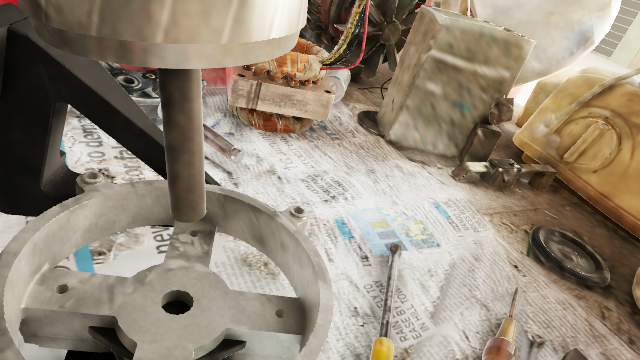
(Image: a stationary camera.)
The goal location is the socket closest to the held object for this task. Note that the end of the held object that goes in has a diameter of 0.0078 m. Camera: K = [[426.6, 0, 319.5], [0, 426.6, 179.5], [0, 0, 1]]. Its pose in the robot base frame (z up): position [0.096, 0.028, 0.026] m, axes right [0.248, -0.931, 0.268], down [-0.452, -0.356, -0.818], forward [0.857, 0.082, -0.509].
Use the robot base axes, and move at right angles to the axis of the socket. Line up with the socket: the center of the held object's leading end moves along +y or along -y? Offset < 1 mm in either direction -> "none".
none
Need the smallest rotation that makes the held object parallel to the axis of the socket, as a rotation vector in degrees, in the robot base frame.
[9, 3, 0]
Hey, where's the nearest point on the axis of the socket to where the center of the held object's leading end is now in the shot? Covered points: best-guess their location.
(190, 212)
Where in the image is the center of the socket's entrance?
(177, 302)
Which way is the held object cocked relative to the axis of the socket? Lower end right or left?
Right
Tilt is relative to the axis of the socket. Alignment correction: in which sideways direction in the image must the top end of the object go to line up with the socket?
Right
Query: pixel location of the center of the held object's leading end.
(188, 212)
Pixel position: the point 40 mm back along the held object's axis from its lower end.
(177, 33)
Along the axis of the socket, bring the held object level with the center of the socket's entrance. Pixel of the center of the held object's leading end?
(175, 301)
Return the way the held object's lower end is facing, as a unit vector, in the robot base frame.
[0.04, -0.15, -0.99]
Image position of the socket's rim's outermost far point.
(178, 290)
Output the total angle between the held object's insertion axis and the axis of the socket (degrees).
9°
